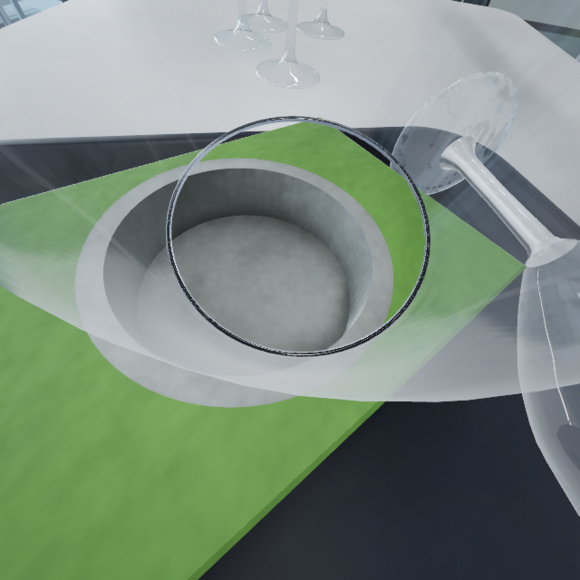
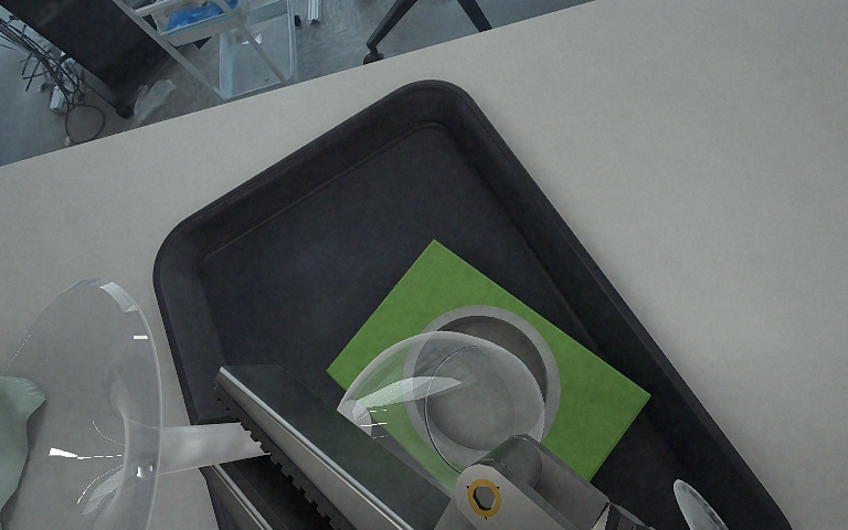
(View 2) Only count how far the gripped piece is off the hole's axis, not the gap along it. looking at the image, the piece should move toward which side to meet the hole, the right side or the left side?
the left side
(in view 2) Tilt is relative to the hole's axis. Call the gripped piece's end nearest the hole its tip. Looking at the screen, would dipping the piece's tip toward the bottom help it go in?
Yes
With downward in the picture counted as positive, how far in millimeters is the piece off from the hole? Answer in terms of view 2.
+15.3 mm
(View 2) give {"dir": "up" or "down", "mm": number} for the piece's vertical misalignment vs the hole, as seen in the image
{"dir": "down", "mm": 15.3}
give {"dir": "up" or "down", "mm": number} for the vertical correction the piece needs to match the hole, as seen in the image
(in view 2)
{"dir": "up", "mm": 15.3}
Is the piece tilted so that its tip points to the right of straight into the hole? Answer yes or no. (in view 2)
yes
